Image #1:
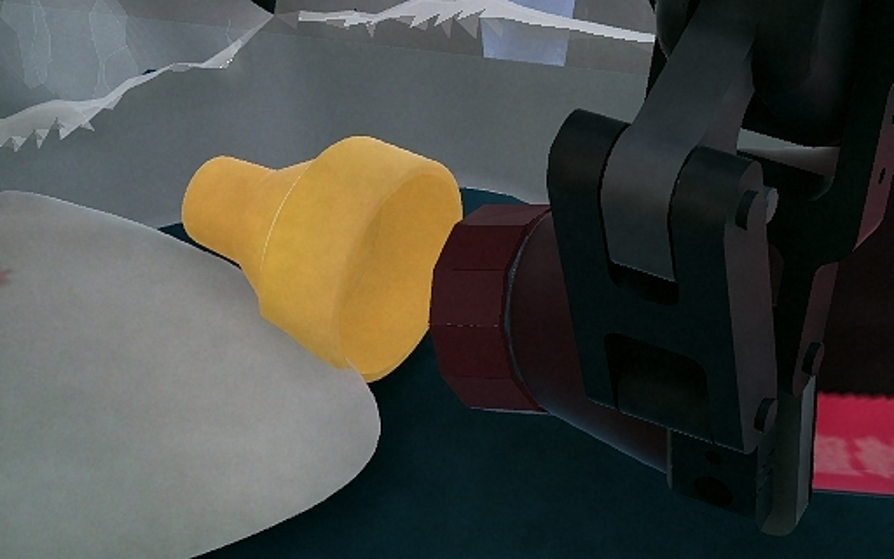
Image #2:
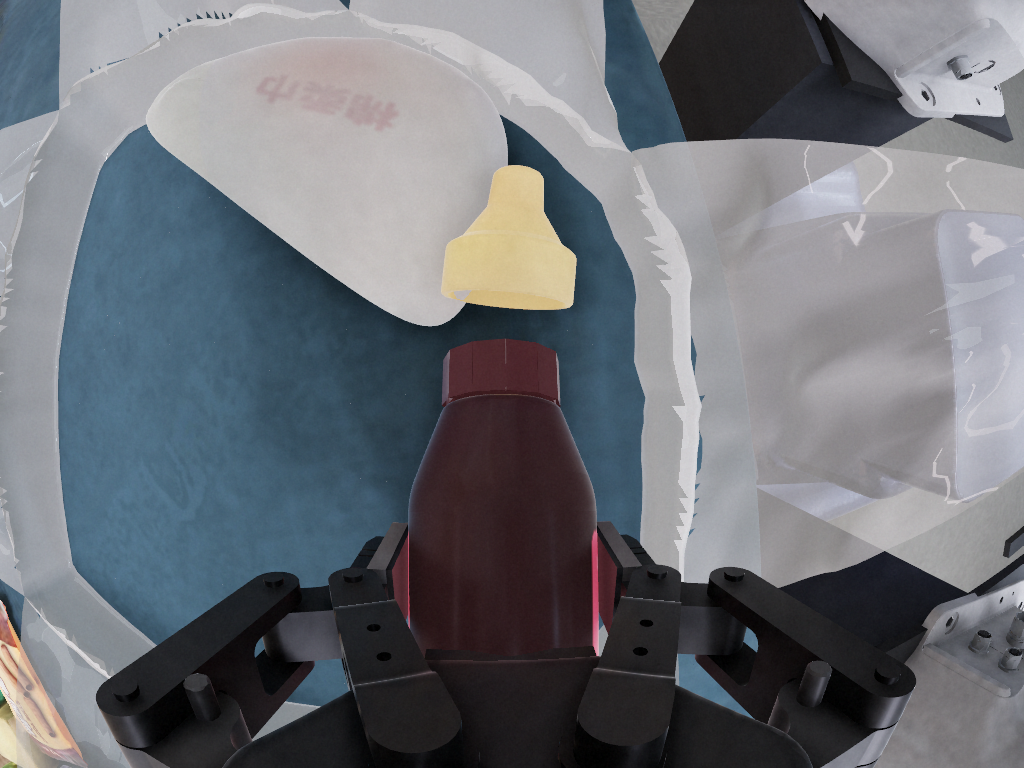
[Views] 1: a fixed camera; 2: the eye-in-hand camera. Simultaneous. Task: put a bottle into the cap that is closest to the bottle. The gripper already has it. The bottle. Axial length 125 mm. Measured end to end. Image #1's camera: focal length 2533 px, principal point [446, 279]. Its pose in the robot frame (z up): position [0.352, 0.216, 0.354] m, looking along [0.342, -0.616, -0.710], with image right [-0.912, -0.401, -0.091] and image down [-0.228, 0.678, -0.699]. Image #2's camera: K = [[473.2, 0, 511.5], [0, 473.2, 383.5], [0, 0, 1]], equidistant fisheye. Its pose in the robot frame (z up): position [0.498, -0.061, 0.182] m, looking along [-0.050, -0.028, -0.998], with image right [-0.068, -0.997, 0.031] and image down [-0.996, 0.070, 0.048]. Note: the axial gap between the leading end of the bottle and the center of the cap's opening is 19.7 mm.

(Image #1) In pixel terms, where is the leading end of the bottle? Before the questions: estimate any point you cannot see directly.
[491, 308]
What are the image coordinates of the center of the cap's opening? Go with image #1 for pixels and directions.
[400, 274]
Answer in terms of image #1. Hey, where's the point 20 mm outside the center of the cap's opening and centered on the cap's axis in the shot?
[492, 311]
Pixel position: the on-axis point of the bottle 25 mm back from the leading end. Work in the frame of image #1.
[608, 312]
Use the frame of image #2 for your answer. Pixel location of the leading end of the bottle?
[501, 360]
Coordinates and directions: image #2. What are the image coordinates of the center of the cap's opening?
[506, 300]
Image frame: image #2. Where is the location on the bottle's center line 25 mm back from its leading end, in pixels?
[501, 437]
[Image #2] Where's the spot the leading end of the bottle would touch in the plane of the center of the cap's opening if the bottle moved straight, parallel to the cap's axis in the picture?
[506, 300]
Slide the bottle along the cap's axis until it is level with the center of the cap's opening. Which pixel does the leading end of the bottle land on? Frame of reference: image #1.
[399, 271]
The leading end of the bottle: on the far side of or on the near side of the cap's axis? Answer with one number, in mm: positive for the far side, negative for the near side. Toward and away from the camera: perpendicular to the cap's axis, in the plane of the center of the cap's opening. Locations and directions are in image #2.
-0.6
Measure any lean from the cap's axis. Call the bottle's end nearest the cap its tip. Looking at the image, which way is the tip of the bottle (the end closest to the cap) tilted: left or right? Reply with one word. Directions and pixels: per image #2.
left
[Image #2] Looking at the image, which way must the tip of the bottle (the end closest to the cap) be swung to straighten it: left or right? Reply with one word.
right
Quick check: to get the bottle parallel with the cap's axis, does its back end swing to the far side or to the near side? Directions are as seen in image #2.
far side
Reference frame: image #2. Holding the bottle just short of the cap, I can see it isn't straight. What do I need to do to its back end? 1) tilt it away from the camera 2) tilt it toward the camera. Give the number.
1
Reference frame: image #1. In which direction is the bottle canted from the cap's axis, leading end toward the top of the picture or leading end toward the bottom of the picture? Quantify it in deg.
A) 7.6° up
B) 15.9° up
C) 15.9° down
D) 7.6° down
C
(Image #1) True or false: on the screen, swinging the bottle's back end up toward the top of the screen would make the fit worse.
True
